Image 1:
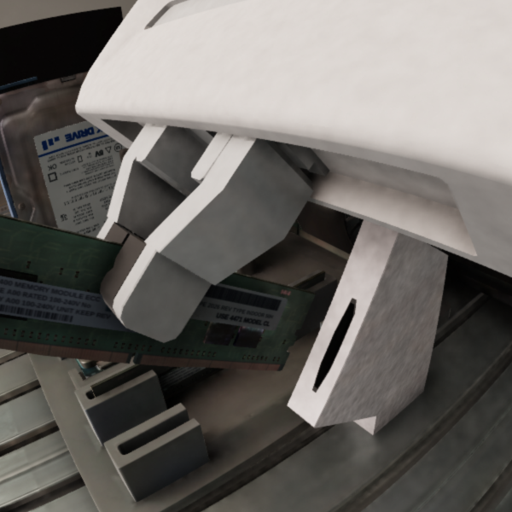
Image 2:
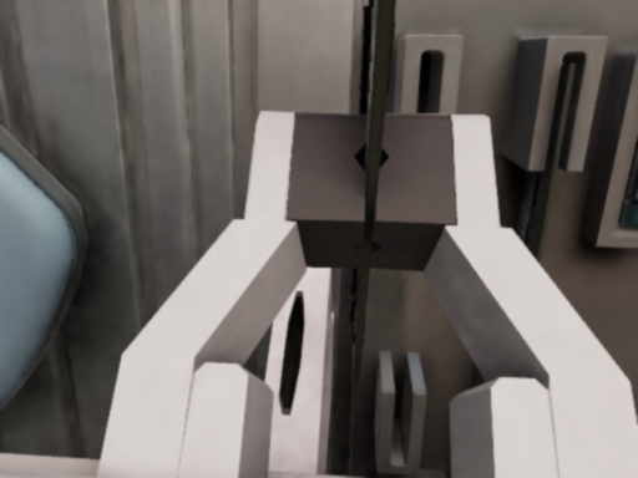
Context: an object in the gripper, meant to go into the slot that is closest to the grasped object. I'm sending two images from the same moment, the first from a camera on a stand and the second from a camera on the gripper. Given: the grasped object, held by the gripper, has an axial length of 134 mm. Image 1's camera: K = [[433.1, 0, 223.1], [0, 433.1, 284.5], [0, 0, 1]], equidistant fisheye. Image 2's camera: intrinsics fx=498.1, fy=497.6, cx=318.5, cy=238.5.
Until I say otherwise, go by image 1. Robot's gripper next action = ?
Move the object 4 mm down in the image and 16 mm towards the camera. Then guide it straight in.
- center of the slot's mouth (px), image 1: [334, 346]
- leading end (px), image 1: [297, 332]
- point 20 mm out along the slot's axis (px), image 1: [295, 344]
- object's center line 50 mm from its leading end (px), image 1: [182, 315]
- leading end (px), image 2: [355, 340]
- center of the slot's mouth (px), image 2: [293, 348]
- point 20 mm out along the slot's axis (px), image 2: [287, 309]
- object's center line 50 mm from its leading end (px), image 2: [363, 222]
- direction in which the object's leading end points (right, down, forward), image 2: [0.03, 0.59, 0.81]
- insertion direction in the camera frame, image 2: [0.03, 0.62, 0.79]
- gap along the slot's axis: 1 mm
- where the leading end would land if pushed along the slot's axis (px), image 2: [355, 342]
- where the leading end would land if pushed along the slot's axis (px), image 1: [299, 332]

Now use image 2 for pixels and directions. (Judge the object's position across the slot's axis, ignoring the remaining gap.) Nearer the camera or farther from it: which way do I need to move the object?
Nearer the camera.

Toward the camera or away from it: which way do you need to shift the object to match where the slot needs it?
Toward

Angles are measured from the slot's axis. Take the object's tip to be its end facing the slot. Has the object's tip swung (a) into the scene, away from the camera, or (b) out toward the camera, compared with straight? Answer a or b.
a

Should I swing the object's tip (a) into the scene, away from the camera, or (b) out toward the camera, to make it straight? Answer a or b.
b
